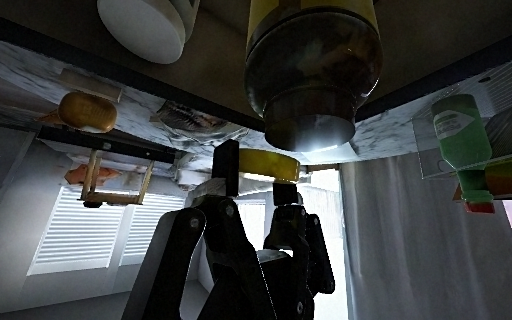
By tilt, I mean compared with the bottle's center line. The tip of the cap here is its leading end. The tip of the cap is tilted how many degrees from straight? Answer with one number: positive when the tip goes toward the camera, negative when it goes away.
+5°
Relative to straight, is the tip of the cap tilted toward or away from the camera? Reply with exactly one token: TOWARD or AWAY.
TOWARD
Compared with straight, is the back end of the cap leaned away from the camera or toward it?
Away from the camera
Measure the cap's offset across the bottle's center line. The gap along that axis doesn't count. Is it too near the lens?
No
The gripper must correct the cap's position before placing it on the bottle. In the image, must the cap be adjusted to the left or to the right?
To the right
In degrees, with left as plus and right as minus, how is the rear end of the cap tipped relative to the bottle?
+7°
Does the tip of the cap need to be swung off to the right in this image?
No.
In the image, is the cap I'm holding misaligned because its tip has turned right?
Yes
